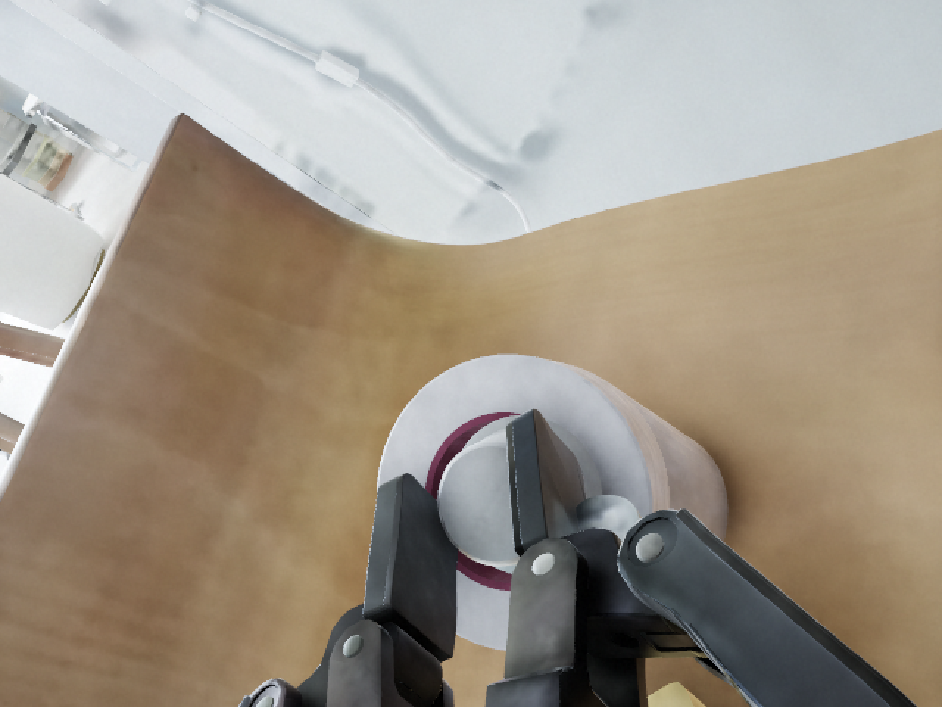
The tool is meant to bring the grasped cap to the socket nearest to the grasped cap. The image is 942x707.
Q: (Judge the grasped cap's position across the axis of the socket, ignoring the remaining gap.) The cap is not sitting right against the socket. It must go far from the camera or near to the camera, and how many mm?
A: Far from the camera, by 5.9 mm.
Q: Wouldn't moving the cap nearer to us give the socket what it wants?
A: No
